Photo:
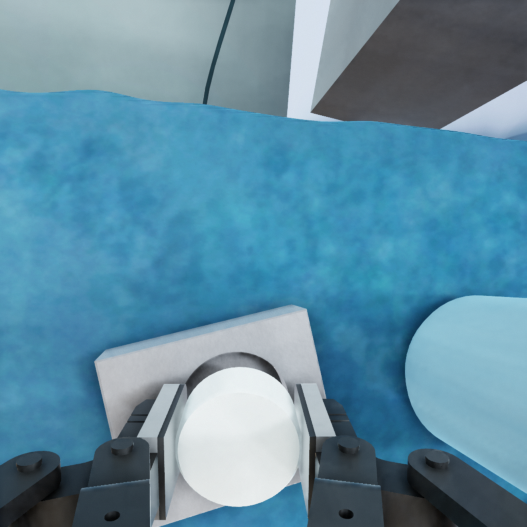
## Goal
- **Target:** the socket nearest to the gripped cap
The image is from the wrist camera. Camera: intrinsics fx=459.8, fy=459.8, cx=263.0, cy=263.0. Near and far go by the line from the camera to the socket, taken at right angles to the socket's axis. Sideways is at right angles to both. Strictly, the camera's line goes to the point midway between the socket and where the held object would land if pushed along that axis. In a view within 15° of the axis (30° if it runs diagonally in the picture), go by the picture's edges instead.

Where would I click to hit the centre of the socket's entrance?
(235, 408)

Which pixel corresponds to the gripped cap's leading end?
(239, 421)

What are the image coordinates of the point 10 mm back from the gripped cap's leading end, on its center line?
(239, 437)

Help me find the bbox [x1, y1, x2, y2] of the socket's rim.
[178, 351, 289, 465]

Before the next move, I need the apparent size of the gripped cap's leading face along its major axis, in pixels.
114

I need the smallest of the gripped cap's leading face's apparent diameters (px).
107

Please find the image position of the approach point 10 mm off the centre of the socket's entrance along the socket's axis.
(238, 417)

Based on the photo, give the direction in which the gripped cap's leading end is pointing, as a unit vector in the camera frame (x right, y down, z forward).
[-0.04, -0.13, 0.99]

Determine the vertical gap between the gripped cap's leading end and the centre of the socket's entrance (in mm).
12.7

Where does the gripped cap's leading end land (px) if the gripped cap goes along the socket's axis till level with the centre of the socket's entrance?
(235, 409)

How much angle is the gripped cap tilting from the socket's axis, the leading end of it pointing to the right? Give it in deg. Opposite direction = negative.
10.2

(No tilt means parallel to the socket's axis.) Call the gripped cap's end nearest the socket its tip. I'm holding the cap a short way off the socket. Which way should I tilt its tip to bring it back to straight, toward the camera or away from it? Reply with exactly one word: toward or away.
away

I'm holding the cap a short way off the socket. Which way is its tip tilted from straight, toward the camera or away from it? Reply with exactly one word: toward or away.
toward
